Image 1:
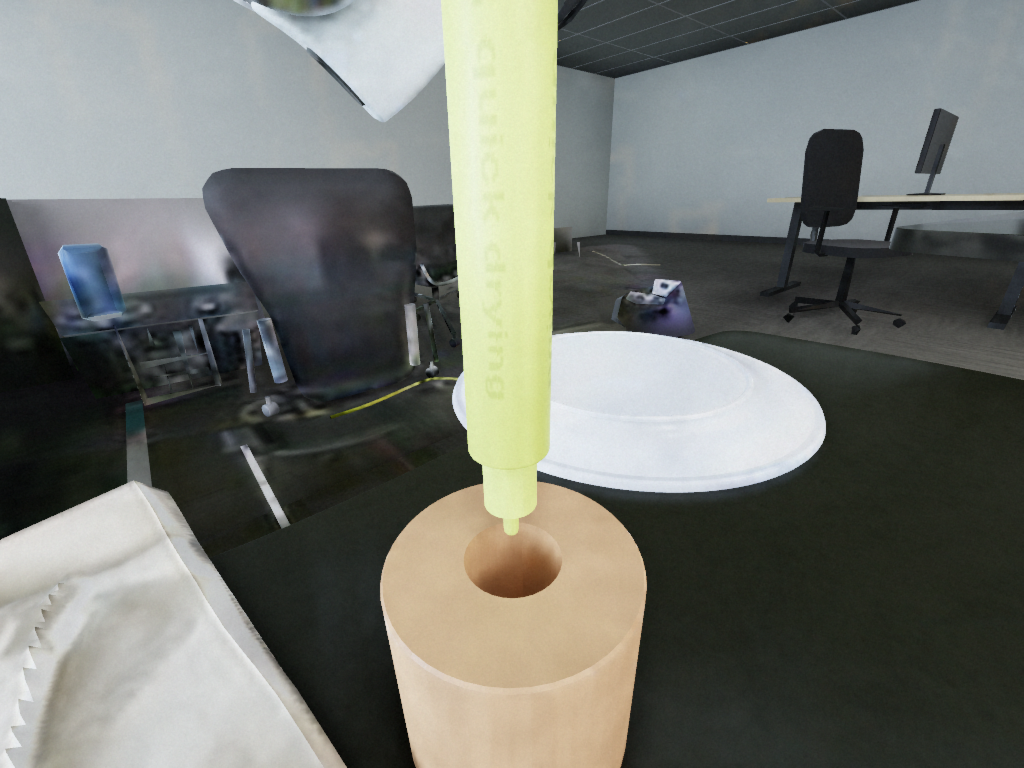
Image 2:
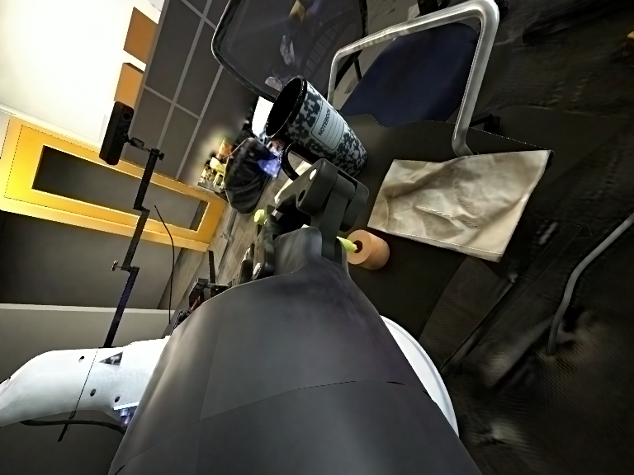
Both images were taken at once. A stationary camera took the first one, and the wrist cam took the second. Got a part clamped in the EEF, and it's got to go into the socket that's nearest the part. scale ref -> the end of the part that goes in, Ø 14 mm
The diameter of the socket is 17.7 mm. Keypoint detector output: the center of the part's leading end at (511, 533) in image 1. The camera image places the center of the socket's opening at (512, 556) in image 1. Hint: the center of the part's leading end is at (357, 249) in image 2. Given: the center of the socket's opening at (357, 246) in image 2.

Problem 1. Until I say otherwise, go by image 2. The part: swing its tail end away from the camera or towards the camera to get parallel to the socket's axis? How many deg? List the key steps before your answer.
If it were straight, the part would be seen about 39° from end-on
It's seen about 38° from end-on
Its tail end leans 39 - 38 = 1° towards the camera, so its leading end points away from the camera
So: away, 1°

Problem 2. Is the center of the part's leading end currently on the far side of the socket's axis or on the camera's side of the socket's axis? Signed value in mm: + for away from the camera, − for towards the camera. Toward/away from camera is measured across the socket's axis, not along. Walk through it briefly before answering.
Image 2: leading end at (357, 249), socket at (357, 246)
Image 1: leading end at (511, 533), socket at (512, 556)
Let g be the gap along the axis, d the offset away from image 2's camera, and s the offset downward in image 2
s ≈ 2.8 mm
In image 2 it looks -1.1 mm out along the axis: 0.64 g + 0.77 d - 0.01 s = -1.1
In image 1 it looks 3.9 mm out along the axis: 0.7 g - 0.48 d + 0.52 s = 3.9
Solving: g = 1.6 mm, d = -2.7 mm
So: -2.7

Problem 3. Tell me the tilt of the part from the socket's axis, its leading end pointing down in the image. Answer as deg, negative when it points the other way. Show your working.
Leading end at (357, 249)
50 mm back along its center line: (330, 240)
If it were straight, that would be at (330, 238)
The difference has a component of 1.3 px down in the image
At about 0.89 px/mm, that's 1.3 / 0.89 = 1.5 mm
Its tail end leans asin(1.5 / 50) = 2° that way, so its leading end points up in the image
So: -2
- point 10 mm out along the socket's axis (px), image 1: (511, 511)
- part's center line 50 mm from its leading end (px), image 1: (503, 255)
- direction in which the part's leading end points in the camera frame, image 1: [0.02, 0.93, 0.37]
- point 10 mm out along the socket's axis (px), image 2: (352, 244)
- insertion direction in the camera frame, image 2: [0.73, 0.27, 0.63]
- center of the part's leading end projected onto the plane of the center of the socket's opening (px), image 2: (357, 249)
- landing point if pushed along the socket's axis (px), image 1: (511, 540)

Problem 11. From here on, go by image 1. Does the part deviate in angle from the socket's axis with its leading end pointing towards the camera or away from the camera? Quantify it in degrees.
towards, 2°

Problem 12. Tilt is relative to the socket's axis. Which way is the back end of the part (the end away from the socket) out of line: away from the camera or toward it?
Away from the camera
